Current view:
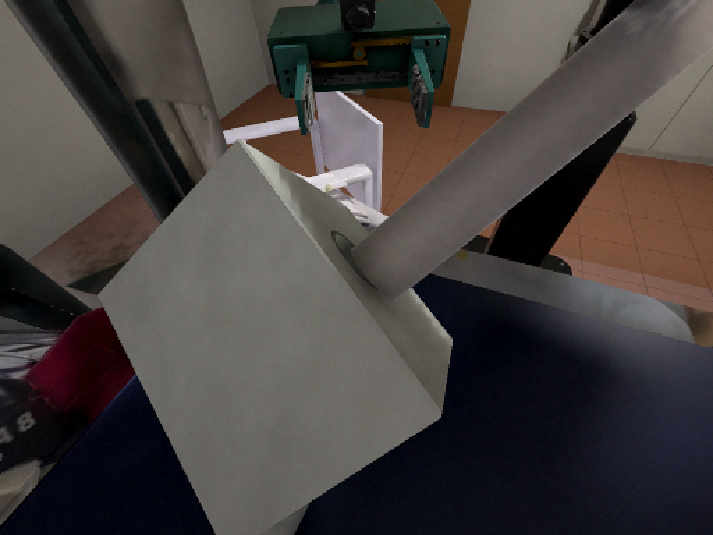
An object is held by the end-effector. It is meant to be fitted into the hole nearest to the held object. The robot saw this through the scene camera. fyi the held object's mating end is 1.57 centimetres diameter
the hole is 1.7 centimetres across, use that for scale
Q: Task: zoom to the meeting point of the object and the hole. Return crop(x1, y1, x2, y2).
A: crop(230, 100, 570, 440)
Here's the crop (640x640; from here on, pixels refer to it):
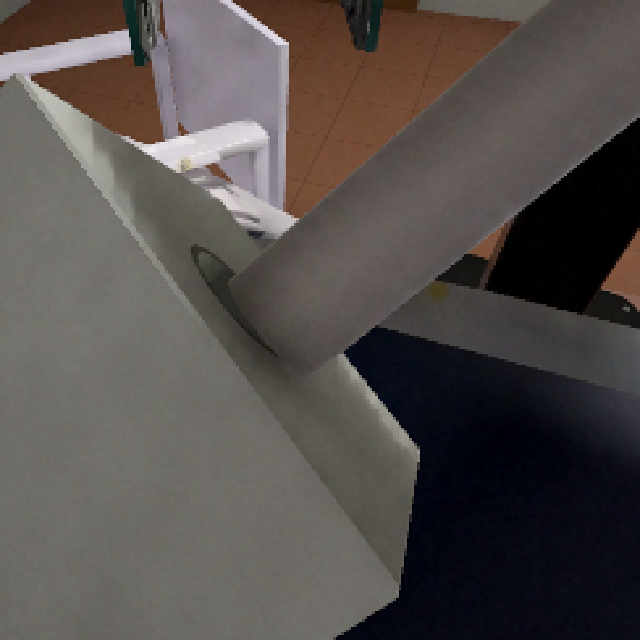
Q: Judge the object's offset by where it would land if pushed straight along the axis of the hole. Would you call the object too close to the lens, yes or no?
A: Yes
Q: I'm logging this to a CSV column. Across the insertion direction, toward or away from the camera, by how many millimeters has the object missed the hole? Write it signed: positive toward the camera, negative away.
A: 3.8
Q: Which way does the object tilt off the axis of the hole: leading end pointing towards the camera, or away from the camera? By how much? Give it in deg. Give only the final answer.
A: Towards, 1 deg
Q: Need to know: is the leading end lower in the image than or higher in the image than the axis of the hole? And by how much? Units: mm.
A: Lower, 5.0 mm
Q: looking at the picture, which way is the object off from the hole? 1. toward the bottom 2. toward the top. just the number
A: 1
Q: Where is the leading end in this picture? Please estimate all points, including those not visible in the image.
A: (270, 327)
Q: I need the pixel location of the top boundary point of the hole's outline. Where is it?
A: (200, 251)
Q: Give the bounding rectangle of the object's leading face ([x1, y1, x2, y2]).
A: [229, 279, 311, 377]
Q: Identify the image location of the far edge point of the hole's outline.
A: (253, 294)
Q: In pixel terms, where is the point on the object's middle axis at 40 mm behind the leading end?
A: (541, 101)
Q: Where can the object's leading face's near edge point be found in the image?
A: (262, 338)
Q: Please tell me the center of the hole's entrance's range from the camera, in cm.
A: 7.7 cm
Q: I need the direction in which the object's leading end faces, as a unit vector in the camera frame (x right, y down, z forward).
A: [-0.74, 0.63, 0.22]
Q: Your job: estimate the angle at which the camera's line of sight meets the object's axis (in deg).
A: 79 deg
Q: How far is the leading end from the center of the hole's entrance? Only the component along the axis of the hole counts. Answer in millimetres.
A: 1.4 mm
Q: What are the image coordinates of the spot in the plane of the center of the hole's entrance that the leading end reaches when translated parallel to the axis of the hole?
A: (262, 334)
